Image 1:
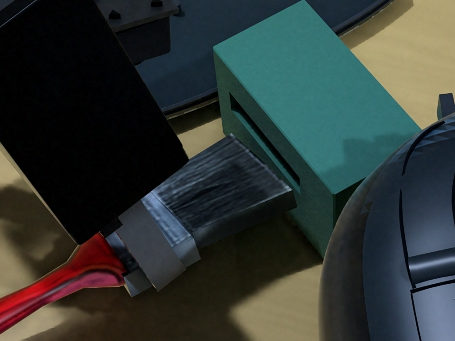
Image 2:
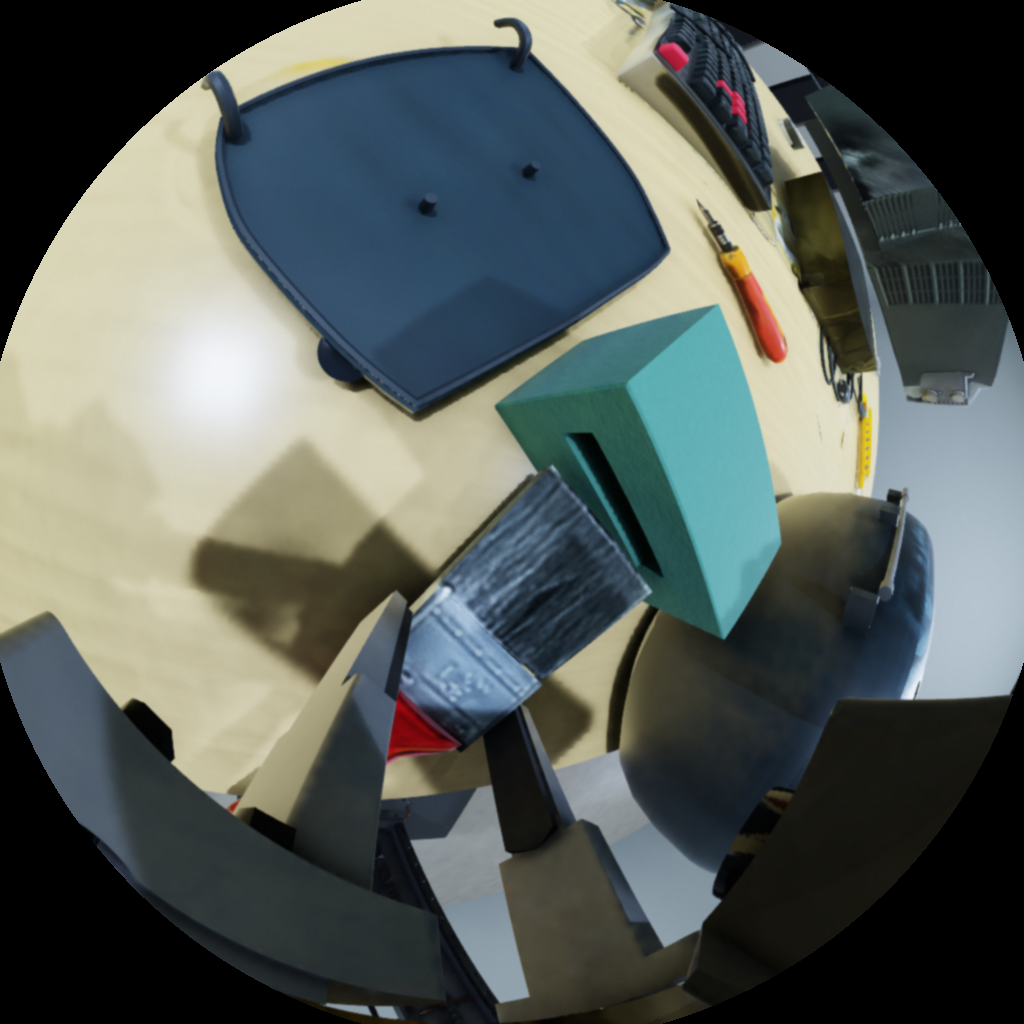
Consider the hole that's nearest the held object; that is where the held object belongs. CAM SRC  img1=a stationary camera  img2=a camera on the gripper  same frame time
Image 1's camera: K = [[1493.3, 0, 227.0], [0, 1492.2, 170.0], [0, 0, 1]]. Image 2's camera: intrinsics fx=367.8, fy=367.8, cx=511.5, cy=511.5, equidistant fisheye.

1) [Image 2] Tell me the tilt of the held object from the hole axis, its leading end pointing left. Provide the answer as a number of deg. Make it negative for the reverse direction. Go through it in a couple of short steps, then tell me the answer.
Leading end at (600, 531)
50 mm back along its center line: (470, 658)
If it were straight, that would be at (472, 660)
The difference has a component of 2.3 px left
At about 3.8 px/mm, that's 2.3 / 3.8 = 0.6 mm
Its tail end leans asin(0.6 / 50) = 1° that way, so its leading end points right
=> -1

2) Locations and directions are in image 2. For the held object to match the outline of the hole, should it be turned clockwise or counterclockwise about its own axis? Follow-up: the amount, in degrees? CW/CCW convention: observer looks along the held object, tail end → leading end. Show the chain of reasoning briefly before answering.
Across its leading end, its midline runs from (547, 466) to (644, 589)
Matched to the hole, that would run from (560, 465) to (629, 584)
So it's rolled about 18° counterclockwise
=> 18 degrees clockwise

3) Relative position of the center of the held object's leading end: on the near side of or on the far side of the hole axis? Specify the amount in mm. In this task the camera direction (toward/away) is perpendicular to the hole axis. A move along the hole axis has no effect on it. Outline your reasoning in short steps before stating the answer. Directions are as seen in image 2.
Image 2: leading end at (600, 531), hole at (620, 512)
Image 1: leading end at (264, 168), hole at (264, 142)
Let g be the gap along the axis, d the offset away from image 2's camera, and s the offset to the right in image 2
s ≈ -0.3 mm
In image 2 it looks 8.0 mm out along the axis: 0.9 g + 0.44 d = 8.0
In image 1 it looks 9.1 mm across the axis (down is positive): 0.95 d + 0.32 s = 9.1
Solving: g = 4.2 mm, d = 9.7 mm
=> 9.7 mm to the far side

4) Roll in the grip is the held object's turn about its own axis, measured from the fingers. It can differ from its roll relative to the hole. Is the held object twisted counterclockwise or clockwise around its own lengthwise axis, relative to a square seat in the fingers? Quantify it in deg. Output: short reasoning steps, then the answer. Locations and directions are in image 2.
Across its leading end, its midline runs from (547, 466) to (644, 589)
Square in the fingers, that would run from (549, 465) to (641, 588)
So it's rolled about 4° counterclockwise
=> 4 degrees counterclockwise

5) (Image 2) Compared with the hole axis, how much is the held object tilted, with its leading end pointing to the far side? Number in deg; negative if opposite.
-1
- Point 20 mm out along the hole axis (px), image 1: (220, 166)
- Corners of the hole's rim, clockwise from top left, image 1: (229, 91), (299, 177), (300, 195), (231, 109)
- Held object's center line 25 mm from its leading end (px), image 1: (210, 199)
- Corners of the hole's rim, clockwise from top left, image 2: (561, 432), (592, 432), (665, 578), (636, 567)
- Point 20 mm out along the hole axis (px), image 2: (570, 565)
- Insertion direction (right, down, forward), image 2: [0.71, -0.66, 0.25]
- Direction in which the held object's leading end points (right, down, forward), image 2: [0.72, -0.66, 0.23]
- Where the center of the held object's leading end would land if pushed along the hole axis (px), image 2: (609, 522)
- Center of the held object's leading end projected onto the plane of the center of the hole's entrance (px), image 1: (273, 163)

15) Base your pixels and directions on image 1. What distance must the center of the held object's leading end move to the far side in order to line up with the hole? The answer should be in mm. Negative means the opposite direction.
-3.5

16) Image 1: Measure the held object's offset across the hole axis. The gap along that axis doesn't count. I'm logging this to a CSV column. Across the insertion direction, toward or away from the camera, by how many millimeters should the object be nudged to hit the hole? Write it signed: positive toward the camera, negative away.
3.5
